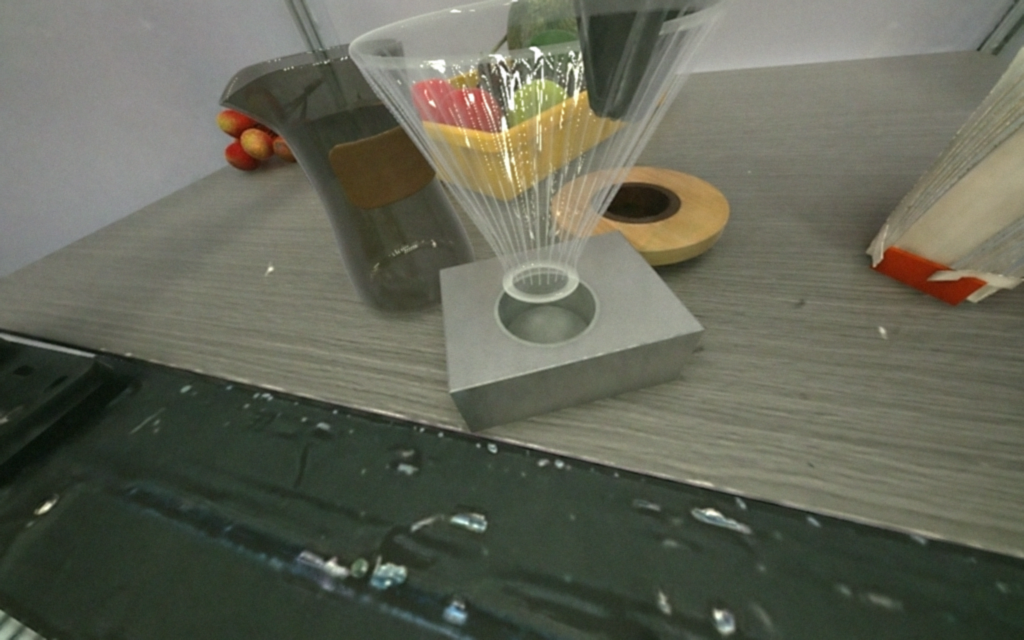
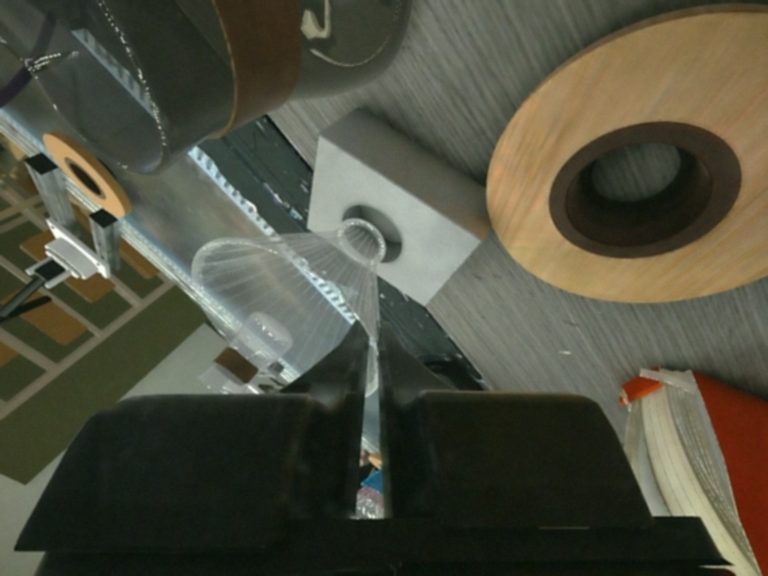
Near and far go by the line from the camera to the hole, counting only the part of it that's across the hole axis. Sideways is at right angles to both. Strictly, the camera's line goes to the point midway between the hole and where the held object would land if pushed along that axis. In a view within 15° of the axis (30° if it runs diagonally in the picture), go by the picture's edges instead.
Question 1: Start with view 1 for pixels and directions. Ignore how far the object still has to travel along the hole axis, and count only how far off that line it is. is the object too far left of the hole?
yes
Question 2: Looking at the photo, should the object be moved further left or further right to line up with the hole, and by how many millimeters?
Further right, 2.0 mm
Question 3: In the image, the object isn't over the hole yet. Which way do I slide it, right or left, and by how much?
Right, 2.0 mm
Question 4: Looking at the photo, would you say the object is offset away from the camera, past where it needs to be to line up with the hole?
Yes
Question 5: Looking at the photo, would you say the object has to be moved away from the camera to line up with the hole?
No
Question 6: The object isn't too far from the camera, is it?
Yes, it is.
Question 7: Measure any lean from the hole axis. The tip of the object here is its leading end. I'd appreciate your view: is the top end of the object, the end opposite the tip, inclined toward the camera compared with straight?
No
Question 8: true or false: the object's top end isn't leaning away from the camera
false
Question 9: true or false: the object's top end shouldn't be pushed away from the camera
true
